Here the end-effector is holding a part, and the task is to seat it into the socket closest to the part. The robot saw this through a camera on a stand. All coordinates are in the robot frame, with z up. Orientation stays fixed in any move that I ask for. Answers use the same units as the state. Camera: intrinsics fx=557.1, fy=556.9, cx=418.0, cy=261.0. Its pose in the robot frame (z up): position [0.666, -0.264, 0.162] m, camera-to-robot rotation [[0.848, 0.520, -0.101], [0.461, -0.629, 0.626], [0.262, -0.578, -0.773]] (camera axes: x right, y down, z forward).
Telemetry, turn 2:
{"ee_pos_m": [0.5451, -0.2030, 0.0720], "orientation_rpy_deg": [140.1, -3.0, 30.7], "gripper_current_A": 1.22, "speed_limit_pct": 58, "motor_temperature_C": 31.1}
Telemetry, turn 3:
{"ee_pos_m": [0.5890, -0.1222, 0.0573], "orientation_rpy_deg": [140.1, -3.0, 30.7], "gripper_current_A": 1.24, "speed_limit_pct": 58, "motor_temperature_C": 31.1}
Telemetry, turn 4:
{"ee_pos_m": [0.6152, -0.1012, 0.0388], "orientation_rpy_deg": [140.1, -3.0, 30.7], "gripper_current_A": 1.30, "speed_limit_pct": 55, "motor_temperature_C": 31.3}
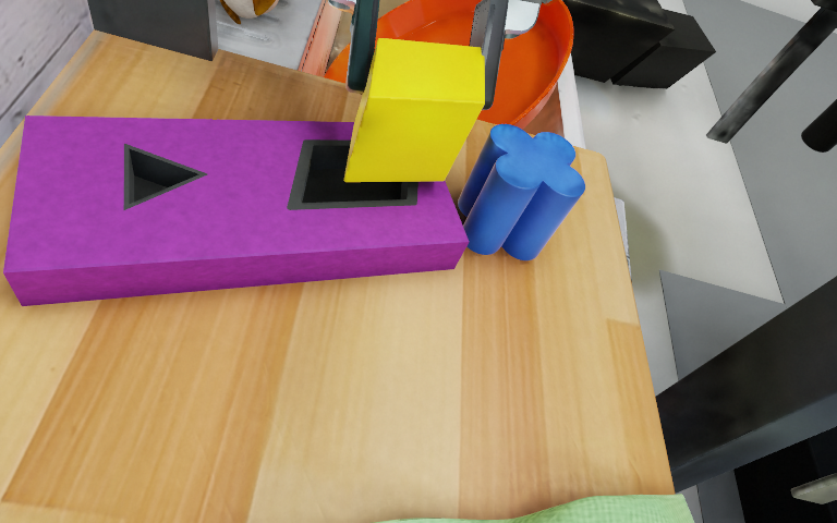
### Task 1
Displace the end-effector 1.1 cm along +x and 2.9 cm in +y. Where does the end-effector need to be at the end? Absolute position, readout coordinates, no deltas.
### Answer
[0.6262, -0.0722, 0.0388]
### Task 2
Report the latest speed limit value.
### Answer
55%
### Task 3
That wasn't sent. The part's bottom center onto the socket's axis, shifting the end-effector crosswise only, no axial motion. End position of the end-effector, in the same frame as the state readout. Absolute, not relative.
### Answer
[0.6061, -0.1120, 0.0388]
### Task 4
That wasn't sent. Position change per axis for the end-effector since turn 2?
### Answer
[0.0701, 0.1018, -0.0332]
